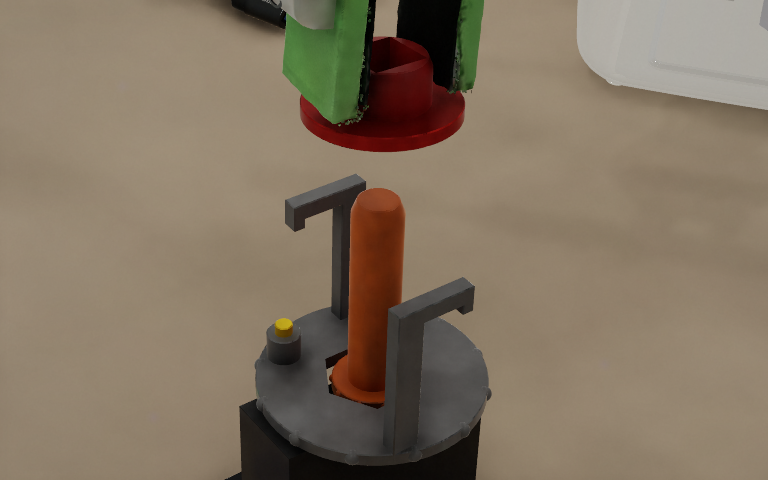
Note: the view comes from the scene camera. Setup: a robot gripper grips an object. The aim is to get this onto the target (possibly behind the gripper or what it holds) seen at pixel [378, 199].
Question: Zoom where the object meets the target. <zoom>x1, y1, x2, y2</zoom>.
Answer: <zoom>220, 0, 500, 280</zoom>
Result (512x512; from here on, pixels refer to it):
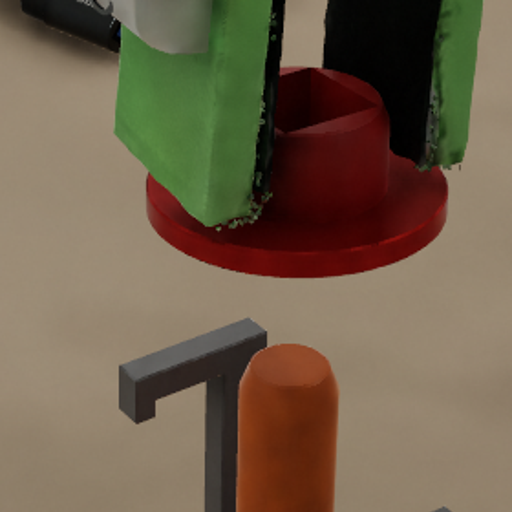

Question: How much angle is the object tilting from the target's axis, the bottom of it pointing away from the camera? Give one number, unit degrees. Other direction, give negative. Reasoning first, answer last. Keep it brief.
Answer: If it were straight, the object would be seen about 59° from end-on
It's seen about 63° from end-on
Its top leans 63 - 59 = 4° further from the camera, so its bottom points nearer to the camera
Answer: -4

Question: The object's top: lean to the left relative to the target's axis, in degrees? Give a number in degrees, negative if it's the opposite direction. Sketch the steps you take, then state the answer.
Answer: Bottom at (296, 209)
10 mm back along its center line: (297, 141)
If it were straight, that would be at (298, 144)
The difference has a component of 1.1 px to the left
At about 7.64 px/mm, that's 1.1 / 7.64 = 0.1 mm
Its top leans asin(0.1 / 10) = 1° that way, so its bottom points to the right
Answer: 1

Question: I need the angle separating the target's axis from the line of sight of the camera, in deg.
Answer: 56

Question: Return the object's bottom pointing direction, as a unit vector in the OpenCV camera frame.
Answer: [-0.02, 0.85, 0.52]

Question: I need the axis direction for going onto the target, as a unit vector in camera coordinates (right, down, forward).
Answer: [-0.03, 0.81, 0.59]

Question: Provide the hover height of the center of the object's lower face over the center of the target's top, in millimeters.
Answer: 25.1

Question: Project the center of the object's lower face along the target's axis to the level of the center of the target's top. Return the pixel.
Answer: (291, 365)

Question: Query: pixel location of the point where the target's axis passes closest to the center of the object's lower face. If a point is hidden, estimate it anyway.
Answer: (295, 208)
